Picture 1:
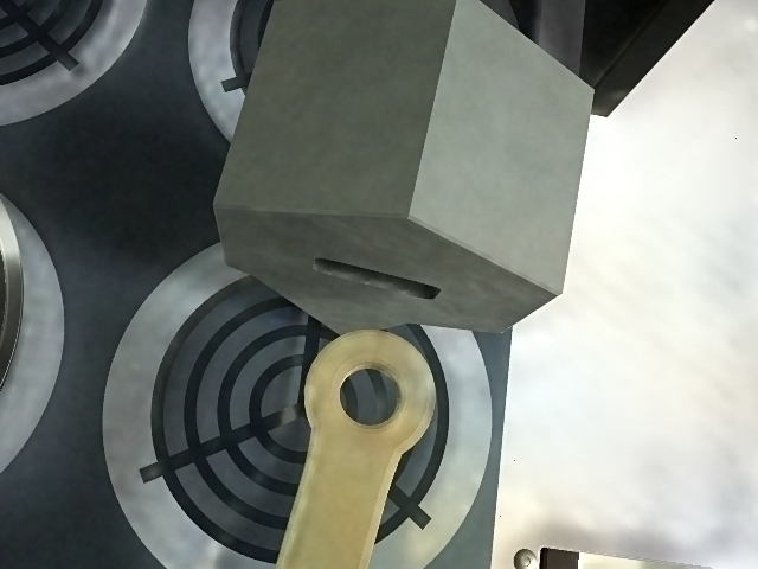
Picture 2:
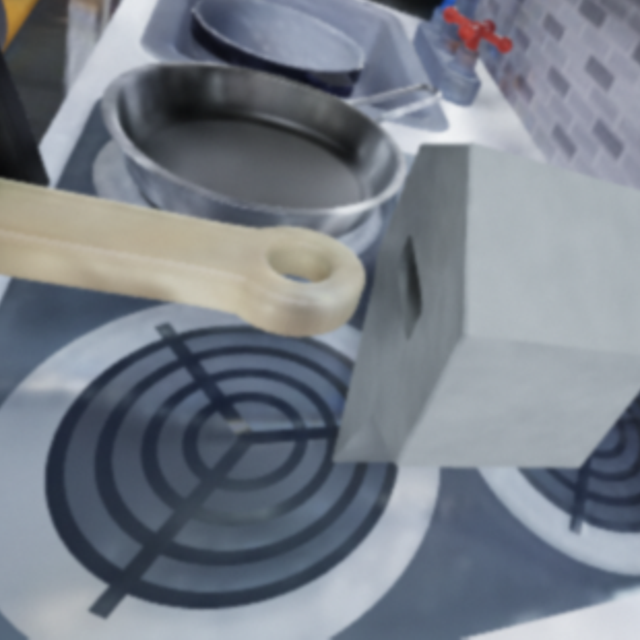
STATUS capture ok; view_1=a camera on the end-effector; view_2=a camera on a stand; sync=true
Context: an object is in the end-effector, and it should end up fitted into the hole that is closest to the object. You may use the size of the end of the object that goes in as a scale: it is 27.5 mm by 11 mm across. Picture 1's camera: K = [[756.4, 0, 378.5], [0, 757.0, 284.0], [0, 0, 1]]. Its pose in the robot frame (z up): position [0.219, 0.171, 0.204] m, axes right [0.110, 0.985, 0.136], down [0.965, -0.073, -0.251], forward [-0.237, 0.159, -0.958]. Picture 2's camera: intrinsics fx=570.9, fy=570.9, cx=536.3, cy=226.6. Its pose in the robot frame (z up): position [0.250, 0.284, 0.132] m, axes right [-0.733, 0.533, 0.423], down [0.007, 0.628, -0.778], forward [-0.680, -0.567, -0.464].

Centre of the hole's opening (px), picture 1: [376, 279]
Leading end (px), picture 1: [387, 334]
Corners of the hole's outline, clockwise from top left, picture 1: [315, 255], [443, 288], [432, 300], [312, 270]
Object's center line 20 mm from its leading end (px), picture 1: [361, 424]
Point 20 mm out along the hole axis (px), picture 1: [356, 366]
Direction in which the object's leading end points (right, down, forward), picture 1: [0.28, -0.93, 0.26]
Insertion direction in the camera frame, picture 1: [0.21, -0.94, 0.28]
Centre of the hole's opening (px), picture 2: [408, 284]
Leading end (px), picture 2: [361, 291]
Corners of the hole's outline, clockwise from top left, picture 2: [410, 230], [423, 308], [406, 345], [396, 265]
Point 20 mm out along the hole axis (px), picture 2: [323, 271]
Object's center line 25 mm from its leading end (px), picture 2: [240, 270]
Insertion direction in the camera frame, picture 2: [0.87, 0.20, 0.46]
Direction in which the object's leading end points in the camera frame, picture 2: [0.89, 0.22, 0.40]
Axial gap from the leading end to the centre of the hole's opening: 11.7 mm
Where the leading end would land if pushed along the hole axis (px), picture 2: [411, 298]
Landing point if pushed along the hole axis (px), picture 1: [398, 284]
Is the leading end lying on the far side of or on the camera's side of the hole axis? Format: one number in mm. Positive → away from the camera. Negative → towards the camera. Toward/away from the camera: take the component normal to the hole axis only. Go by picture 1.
0.1
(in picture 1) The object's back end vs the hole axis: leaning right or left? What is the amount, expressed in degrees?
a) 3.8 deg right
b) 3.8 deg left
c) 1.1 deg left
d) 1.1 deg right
b
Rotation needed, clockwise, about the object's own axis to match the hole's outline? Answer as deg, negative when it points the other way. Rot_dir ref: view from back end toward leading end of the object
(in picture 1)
3.8
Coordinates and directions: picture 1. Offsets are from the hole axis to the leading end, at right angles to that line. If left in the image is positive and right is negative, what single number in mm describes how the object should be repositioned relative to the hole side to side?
+5.1 mm
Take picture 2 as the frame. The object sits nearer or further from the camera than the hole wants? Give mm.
Nearer, 4.1 mm.
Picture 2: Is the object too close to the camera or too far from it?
Too close
